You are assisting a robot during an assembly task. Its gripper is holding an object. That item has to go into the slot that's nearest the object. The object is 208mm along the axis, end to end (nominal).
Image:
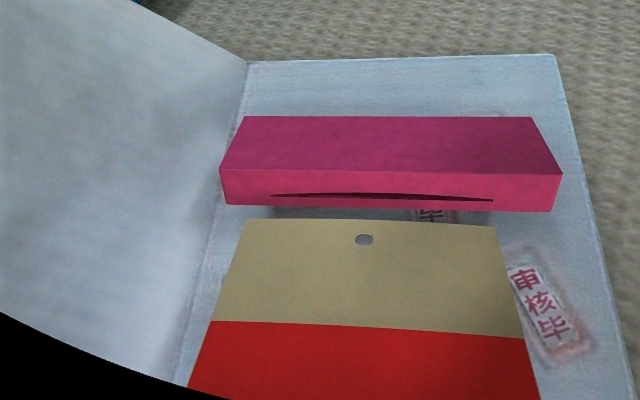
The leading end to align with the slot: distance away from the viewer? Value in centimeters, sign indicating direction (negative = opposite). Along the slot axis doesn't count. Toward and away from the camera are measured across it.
0.4
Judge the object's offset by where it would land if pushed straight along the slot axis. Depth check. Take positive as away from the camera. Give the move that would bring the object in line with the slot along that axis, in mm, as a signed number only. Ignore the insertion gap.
+4
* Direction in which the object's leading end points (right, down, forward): [0.11, -0.62, 0.77]
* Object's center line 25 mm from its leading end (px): (363, 289)
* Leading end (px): (367, 221)
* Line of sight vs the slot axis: 37 degrees
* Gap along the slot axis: 1.8 cm
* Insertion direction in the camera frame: [0.10, -0.61, 0.79]
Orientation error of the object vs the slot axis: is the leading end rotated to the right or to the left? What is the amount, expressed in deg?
1 degree right
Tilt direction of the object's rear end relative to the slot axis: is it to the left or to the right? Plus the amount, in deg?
1 degree left
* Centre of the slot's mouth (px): (378, 195)
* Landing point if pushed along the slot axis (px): (368, 184)
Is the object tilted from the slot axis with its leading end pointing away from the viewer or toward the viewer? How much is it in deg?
1 degree toward
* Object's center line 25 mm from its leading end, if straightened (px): (364, 288)
